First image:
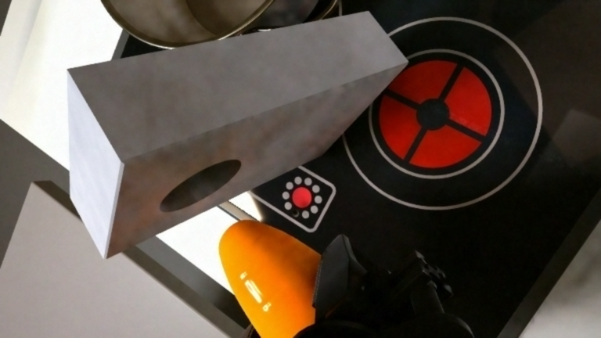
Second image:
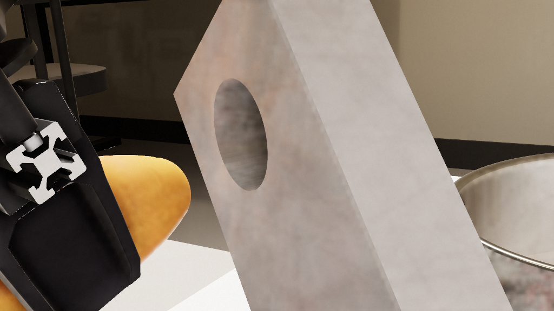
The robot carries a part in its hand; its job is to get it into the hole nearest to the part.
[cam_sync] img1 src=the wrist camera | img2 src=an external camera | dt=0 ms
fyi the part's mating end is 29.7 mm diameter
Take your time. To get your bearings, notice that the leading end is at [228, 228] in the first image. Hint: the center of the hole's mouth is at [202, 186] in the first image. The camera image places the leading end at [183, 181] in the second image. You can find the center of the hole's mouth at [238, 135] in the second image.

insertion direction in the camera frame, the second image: [0.86, -0.20, 0.47]
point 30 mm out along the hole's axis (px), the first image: [248, 261]
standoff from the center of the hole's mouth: 14.9 mm
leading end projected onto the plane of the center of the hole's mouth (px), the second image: [231, 170]
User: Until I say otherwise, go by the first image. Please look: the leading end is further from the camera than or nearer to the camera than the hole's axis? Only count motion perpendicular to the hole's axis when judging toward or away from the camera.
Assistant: further
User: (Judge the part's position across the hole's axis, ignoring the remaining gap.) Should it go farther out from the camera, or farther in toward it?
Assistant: Farther in toward the camera, 13.1 mm.
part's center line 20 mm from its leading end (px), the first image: [266, 268]
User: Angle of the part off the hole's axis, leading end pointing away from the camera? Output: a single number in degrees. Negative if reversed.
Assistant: -0.7
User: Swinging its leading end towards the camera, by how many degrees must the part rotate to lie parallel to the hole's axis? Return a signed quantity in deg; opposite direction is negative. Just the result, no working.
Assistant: -0.7
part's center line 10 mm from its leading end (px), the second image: [151, 195]
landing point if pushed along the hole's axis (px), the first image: [207, 194]
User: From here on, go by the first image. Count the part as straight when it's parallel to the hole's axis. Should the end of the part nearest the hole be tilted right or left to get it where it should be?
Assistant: right
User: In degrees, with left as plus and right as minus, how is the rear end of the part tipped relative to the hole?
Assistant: -12.0°
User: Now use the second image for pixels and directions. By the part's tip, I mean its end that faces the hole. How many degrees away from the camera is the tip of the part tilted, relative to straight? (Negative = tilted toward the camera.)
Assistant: 7.8°
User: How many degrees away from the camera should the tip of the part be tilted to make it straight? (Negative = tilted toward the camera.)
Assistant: -7.8°
